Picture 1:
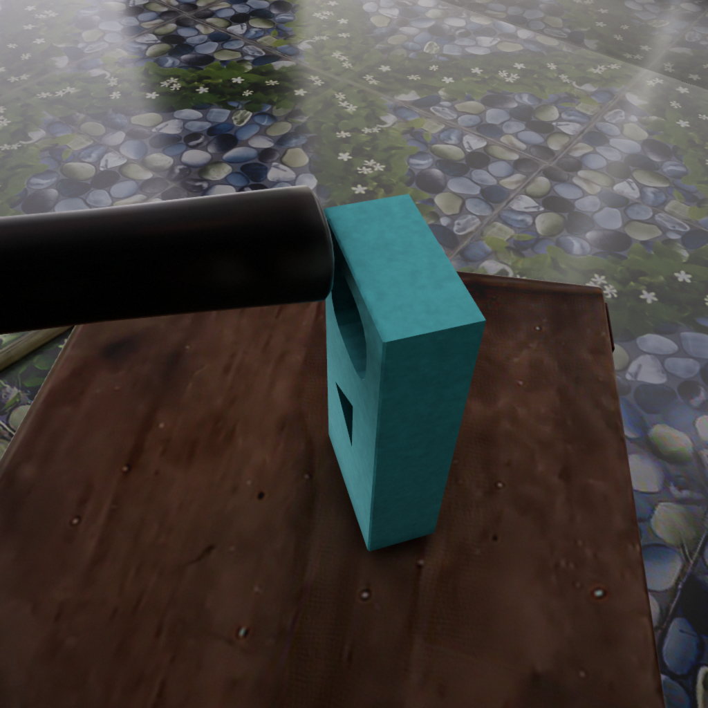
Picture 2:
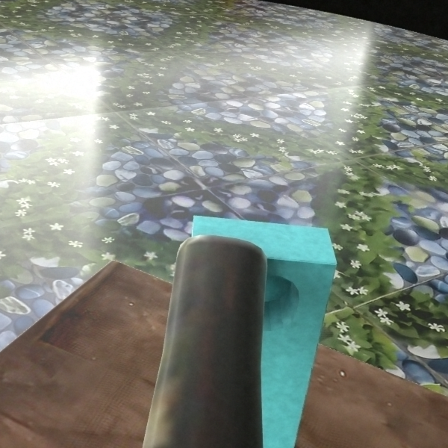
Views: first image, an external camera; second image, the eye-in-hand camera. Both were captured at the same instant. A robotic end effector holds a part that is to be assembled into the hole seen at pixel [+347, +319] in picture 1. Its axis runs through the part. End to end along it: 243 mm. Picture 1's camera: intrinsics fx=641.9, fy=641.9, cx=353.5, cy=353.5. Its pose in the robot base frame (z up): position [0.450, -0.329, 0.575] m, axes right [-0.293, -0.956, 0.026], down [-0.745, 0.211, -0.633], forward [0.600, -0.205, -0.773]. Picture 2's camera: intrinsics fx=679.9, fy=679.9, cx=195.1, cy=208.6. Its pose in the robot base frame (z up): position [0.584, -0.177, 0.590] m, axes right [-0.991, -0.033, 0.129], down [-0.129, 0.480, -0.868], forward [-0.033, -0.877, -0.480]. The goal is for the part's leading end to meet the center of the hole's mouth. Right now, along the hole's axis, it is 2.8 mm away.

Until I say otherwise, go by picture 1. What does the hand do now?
Tilt the part's rear end 4° toward the bottom of the picture, pivoting on its leading end. Move the part 20 mm toward the bottom of the picture and 2 mm away from the viewer. Then push it straight in.
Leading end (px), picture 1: (322, 241)
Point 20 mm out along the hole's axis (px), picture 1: (269, 335)
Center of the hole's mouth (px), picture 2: (252, 301)
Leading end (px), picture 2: (221, 263)
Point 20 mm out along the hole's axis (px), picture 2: (254, 340)
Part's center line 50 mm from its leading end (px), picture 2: (211, 362)
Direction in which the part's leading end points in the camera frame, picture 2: [0.08, -0.43, 0.90]
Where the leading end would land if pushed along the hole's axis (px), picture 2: (221, 258)
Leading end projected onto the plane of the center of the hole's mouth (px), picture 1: (333, 239)
